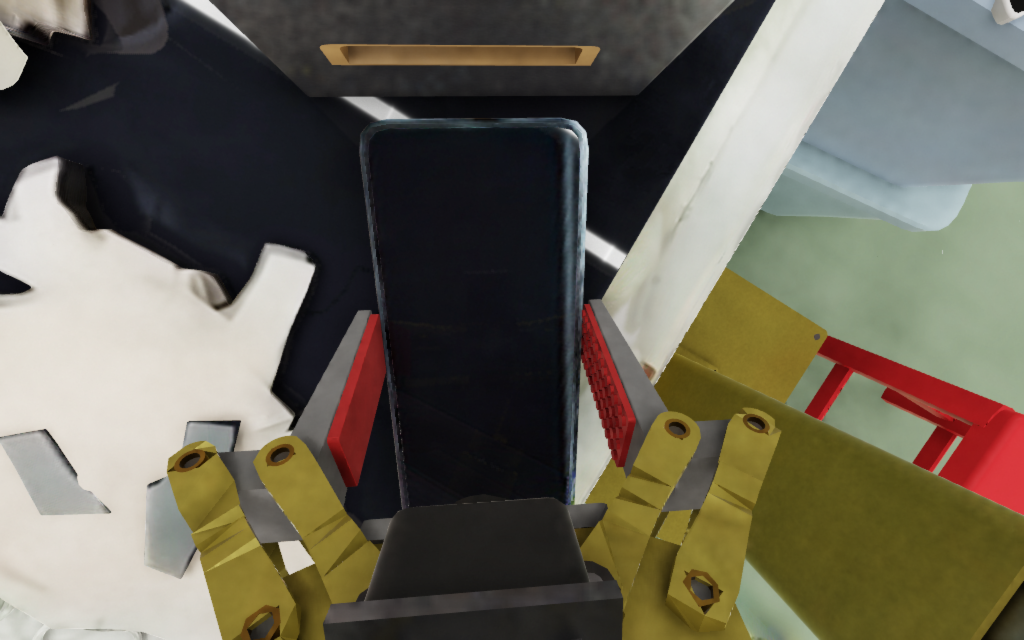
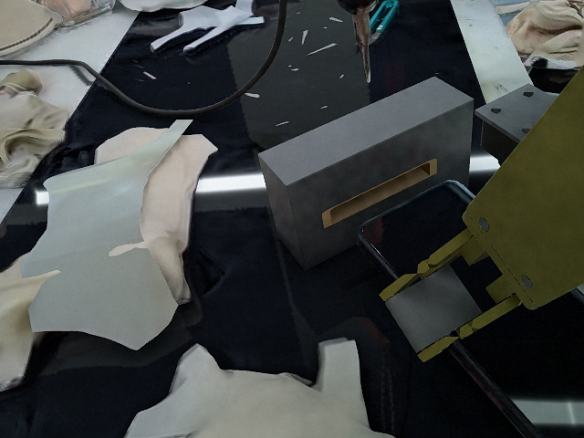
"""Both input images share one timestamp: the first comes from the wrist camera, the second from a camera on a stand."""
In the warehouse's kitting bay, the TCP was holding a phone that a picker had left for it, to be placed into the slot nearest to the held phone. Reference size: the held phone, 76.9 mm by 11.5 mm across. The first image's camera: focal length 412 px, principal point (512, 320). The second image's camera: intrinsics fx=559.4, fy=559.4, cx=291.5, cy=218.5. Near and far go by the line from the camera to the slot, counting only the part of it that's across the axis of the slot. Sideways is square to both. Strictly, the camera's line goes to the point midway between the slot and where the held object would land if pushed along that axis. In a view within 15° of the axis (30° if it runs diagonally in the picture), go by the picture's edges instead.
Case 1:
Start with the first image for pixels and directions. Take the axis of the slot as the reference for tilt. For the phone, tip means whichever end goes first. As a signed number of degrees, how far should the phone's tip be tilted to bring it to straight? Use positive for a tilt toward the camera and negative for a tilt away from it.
-5°

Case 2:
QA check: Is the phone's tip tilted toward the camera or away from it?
The tip is tilted 5° toward the camera.

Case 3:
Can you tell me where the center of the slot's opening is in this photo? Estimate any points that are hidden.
(464, 55)

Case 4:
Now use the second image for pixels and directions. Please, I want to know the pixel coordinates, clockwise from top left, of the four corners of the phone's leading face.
(355, 225), (447, 177), (446, 189), (357, 237)

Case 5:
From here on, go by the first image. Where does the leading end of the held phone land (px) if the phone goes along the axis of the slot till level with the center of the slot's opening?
(470, 55)

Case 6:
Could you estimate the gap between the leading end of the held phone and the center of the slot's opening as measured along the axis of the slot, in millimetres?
20.2

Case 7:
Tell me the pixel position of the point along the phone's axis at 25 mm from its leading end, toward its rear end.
(477, 197)

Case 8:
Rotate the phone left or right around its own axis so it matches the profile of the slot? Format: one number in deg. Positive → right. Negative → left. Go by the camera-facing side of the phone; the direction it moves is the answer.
2

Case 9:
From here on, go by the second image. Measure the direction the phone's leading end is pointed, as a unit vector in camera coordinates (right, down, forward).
[-0.47, -0.61, 0.64]

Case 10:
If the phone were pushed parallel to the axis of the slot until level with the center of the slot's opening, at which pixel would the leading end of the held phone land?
(384, 190)

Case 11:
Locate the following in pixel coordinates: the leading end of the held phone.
(402, 206)

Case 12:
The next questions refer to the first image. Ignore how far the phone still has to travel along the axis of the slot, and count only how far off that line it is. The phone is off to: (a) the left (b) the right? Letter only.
b

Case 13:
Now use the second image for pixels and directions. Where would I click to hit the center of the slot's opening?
(381, 192)

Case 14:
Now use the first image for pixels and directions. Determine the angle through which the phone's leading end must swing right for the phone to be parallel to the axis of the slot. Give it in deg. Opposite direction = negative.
0

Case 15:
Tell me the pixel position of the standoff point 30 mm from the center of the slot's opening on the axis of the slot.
(469, 150)

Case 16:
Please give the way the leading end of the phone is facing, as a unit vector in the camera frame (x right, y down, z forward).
[-0.03, -0.97, -0.24]

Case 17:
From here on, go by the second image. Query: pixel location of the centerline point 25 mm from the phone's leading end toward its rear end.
(427, 231)

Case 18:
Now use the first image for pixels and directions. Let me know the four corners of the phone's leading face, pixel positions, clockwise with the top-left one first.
(366, 118), (577, 114), (571, 122), (375, 125)

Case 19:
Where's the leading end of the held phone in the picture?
(474, 120)
